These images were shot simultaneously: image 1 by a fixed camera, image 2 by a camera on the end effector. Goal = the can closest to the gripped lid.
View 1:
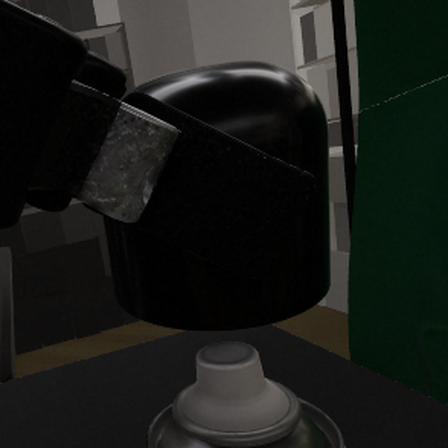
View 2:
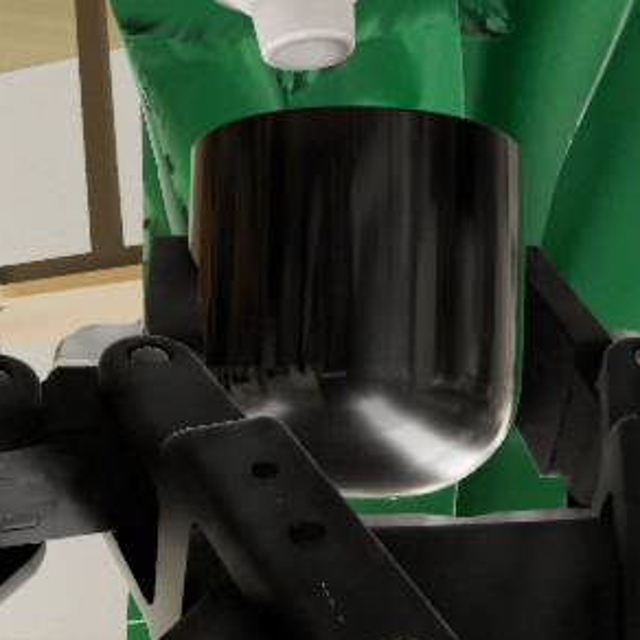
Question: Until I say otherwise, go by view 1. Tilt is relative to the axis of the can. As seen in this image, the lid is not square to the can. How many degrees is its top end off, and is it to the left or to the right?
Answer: 2.9 degrees, to the right
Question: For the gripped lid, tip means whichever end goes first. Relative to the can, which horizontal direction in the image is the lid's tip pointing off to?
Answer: Left
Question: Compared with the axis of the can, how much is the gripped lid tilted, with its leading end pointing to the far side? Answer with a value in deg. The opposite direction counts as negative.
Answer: 7.9
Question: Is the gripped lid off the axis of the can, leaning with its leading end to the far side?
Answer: Yes
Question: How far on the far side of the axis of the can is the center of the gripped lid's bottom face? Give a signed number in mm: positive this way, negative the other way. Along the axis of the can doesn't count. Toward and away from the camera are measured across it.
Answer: 6
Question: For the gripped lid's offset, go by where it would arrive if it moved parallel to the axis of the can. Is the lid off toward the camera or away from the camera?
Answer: away from the camera
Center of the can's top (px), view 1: [226, 352]
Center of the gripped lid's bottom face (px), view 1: [214, 280]
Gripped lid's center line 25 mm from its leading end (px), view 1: [206, 188]
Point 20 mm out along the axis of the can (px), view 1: [215, 279]
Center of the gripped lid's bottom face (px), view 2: [358, 158]
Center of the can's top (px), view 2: [309, 54]
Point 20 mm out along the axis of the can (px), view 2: [325, 171]
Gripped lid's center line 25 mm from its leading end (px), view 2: [354, 314]
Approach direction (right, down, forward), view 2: [-0.08, -0.97, 0.24]
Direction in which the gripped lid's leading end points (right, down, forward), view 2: [0.07, -0.98, 0.20]
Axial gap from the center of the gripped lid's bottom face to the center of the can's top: 18 mm
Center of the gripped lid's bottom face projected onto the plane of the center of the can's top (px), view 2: [342, 53]
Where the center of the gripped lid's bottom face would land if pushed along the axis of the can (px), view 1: [223, 343]
